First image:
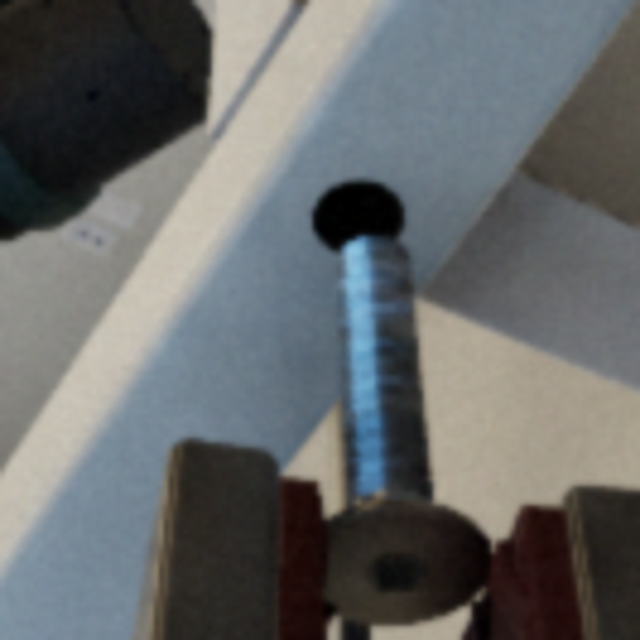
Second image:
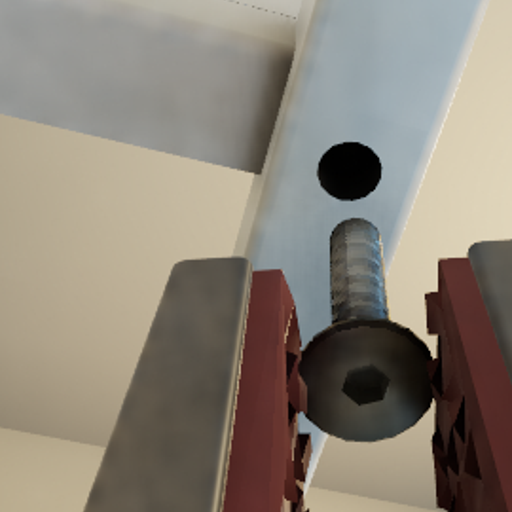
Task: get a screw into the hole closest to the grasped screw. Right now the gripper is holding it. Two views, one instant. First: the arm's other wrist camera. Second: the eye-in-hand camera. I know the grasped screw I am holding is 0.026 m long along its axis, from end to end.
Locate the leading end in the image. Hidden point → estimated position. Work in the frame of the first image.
(372, 258)
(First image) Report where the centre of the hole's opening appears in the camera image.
(358, 218)
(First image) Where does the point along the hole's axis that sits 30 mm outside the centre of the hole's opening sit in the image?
(382, 517)
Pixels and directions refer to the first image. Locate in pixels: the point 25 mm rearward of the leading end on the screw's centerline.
(394, 561)
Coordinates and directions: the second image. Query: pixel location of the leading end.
(355, 239)
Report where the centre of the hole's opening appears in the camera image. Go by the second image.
(349, 171)
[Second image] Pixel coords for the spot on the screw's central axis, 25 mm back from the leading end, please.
(365, 379)
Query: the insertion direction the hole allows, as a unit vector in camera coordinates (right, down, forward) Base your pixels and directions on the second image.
[-0.05, -0.56, 0.82]
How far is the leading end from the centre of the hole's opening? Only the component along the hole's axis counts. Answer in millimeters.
9 mm
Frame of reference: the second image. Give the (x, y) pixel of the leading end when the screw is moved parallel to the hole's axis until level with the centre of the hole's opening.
(350, 196)
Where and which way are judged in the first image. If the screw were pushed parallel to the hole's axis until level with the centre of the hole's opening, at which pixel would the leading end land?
(366, 186)
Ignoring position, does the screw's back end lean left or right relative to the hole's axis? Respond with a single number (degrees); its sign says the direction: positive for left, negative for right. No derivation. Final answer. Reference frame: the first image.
0.7
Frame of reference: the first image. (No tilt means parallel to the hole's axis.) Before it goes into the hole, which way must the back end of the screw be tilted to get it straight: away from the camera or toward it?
The back end must be tilted 5.9° toward the camera.
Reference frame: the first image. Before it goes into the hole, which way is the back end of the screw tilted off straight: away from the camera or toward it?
The back end is tilted 5.9° away from the camera.
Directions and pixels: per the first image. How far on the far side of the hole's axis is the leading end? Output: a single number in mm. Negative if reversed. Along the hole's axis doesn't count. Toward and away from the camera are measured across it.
-3
